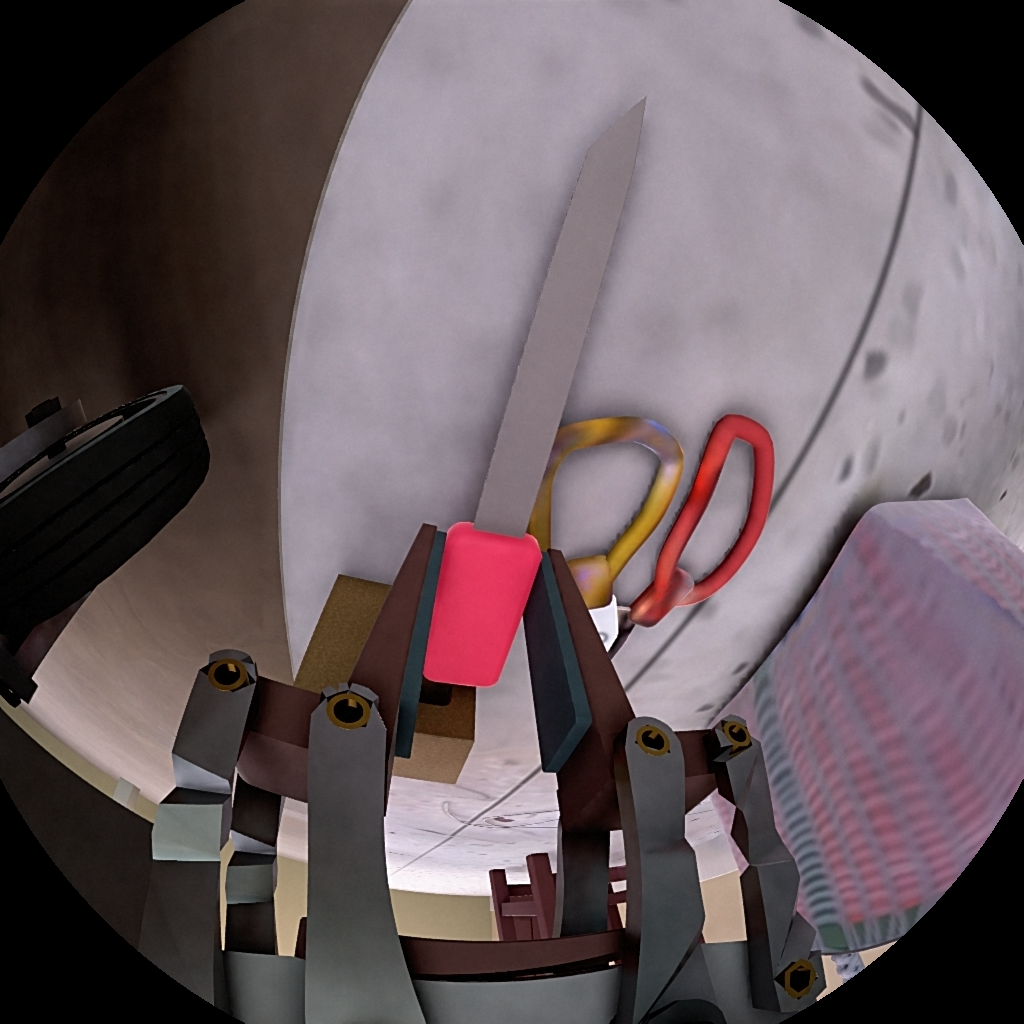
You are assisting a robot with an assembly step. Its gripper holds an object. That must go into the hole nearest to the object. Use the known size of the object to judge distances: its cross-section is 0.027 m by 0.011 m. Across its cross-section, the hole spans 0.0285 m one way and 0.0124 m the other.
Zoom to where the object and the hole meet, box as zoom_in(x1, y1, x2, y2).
zoom_in(250, 370, 650, 770)
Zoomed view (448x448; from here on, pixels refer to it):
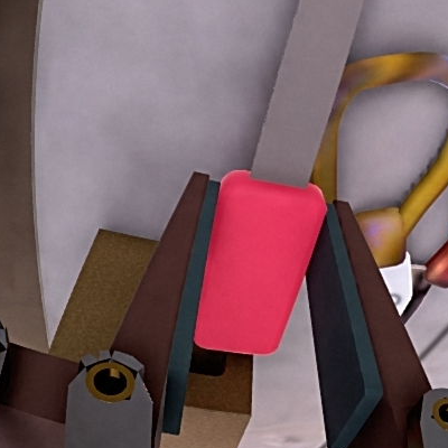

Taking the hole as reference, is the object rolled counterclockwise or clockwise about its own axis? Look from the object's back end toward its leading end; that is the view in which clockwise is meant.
counterclockwise

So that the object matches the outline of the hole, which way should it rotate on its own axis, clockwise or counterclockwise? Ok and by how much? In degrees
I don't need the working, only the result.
clockwise, 3°

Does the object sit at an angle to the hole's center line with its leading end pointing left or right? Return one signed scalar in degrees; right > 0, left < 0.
-1

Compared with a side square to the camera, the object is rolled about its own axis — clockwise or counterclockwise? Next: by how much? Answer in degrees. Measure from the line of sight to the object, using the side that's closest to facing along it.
counterclockwise, 12°

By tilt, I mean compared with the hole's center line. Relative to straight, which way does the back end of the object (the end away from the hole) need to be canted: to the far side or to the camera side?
Camera side

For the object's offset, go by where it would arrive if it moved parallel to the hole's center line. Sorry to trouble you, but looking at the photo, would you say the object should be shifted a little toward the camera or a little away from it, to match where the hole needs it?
toward

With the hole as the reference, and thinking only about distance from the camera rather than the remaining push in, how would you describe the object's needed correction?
Closer to the camera

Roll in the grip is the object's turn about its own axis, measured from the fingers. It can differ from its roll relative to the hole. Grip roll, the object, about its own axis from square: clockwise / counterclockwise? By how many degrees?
counterclockwise, 3°

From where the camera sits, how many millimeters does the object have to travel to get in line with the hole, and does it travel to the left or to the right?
15.0 mm, to the left

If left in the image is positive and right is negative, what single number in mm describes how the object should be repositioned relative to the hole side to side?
+15.0 mm
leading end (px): (233, 342)
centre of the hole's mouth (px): (182, 354)
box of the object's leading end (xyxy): [194, 325, 271, 358]
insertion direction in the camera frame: [-0.24, 0.82, 0.52]
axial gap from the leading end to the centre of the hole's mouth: 0.0074 m
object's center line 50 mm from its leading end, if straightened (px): (264, 227)
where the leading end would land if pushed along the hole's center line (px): (229, 354)
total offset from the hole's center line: 0.0155 m
